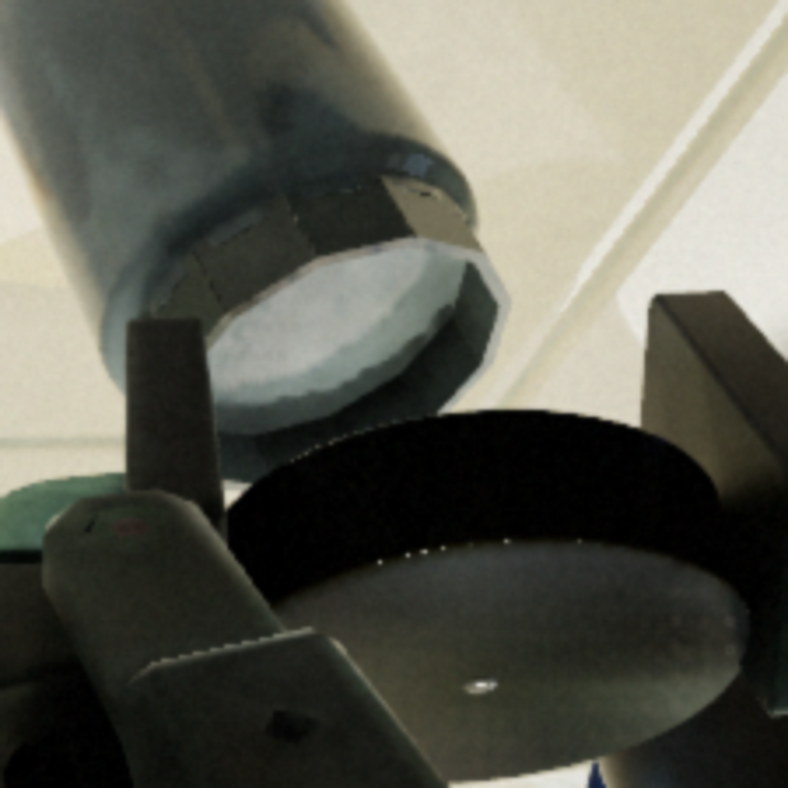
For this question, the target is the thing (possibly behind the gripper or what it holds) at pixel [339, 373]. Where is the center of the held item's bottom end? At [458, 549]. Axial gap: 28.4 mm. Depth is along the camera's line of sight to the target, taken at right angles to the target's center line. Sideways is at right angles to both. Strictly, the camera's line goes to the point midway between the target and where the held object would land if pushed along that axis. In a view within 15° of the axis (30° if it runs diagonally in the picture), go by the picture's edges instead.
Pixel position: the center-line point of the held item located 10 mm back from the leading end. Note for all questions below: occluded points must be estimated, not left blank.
[475, 657]
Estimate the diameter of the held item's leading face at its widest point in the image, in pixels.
523
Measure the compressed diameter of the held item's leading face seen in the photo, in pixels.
251
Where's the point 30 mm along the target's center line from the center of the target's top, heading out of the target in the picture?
[474, 620]
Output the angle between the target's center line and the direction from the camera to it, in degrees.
57
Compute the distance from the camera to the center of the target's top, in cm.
18.0 cm
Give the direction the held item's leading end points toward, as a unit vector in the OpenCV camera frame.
[-0.04, -0.79, 0.62]
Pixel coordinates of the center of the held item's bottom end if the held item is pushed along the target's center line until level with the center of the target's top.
[325, 311]
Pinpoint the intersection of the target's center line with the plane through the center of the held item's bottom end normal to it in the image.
[466, 606]
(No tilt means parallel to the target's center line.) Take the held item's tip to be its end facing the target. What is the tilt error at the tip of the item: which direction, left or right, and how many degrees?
Right, 18°
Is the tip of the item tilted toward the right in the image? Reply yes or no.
yes
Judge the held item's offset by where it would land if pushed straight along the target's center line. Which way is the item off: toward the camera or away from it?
Toward the camera, 10.7 mm.
